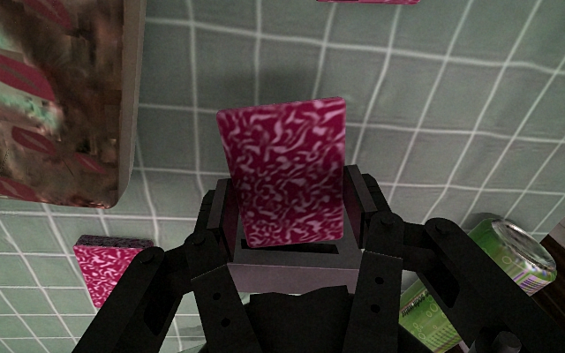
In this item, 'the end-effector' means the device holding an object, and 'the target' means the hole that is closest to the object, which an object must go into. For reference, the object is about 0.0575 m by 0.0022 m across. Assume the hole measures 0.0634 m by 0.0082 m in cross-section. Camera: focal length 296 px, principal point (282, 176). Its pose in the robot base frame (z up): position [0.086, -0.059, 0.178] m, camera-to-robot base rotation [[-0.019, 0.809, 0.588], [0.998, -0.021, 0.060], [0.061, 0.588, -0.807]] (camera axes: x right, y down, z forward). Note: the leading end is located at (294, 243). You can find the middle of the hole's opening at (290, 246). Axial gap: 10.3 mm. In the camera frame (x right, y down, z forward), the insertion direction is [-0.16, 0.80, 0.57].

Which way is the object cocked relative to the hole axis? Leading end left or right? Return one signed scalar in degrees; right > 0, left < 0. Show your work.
Leading end at (294, 243)
50 mm back along its center line: (287, 176)
If it were straight, that would be at (312, 177)
The difference has a component of 24.8 px left
At about 1.98 px/mm, that's 24.8 / 1.98 = 12.5 mm
Its tail end leans asin(12.5 / 50) = 14° that way, so its leading end points right
Answer: 14

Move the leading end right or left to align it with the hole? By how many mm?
2.1 mm left

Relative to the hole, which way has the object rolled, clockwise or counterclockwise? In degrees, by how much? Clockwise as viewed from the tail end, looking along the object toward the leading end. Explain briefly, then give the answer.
Across its leading end, its midline runs from (249, 247) to (340, 238)
Matched to the hole, that would run from (249, 248) to (340, 238)
So it's rolled about 2° clockwise
Answer: 2° clockwise

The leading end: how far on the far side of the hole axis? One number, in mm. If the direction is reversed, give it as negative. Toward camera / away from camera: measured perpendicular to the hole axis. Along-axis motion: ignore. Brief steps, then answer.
Leading end at (294, 243), hole at (290, 246)
Gap along the axis ≈ 10.3 mm
Pushed straight in, it lands at (291, 254)
Its miss has a component of 7.4 px towards the camera
Scale that way ≈ 1.21 px/mm
Offset = 7.4 / 1.21 = 6.1 mm
Answer: -6.1

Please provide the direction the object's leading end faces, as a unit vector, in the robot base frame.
[0.99, 0.12, 0.02]

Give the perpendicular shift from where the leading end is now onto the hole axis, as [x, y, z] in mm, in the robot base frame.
[0.0, -0.3, -6.4]

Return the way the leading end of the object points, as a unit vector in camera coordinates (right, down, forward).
[0.10, 0.81, 0.57]
